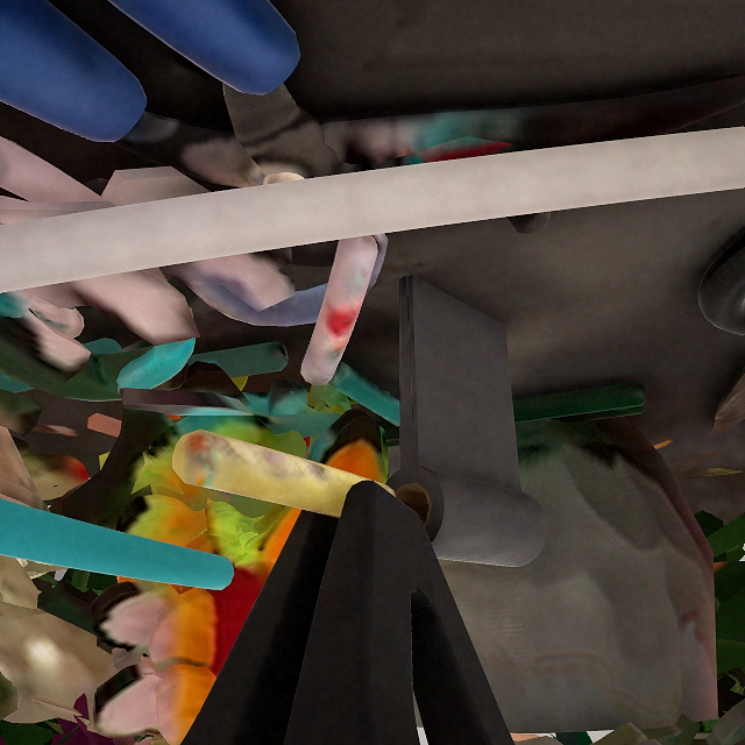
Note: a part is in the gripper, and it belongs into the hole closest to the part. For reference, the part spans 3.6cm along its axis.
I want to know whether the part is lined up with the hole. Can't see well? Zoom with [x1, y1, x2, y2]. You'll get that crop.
[230, 370, 490, 630]
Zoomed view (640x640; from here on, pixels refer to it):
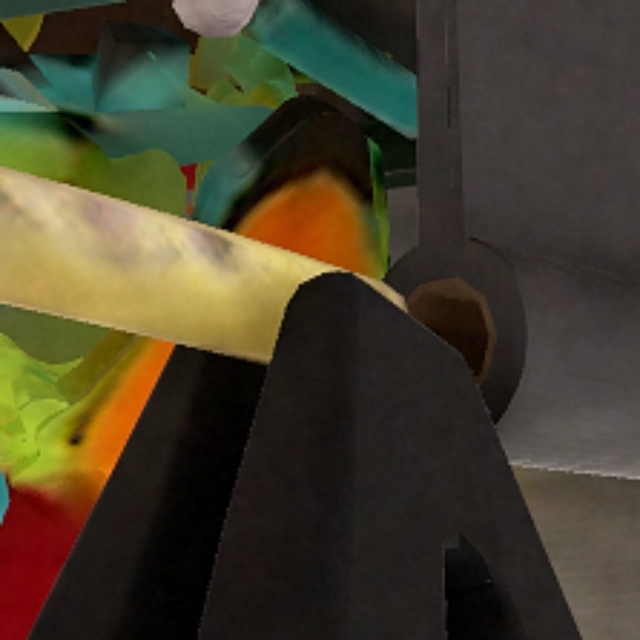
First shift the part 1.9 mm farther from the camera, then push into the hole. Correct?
Not yet. Tilt the part's rear end 3° down in the image, pivoting on its leading end. Then make that move, and push it straight in.
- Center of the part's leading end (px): (389, 339)
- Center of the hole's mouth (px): (440, 343)
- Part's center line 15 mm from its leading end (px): (207, 291)
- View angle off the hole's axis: 40°
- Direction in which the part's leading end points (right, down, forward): [0.67, 0.30, 0.67]
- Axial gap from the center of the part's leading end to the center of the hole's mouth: 7.0 mm
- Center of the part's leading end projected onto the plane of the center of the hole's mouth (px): (462, 352)
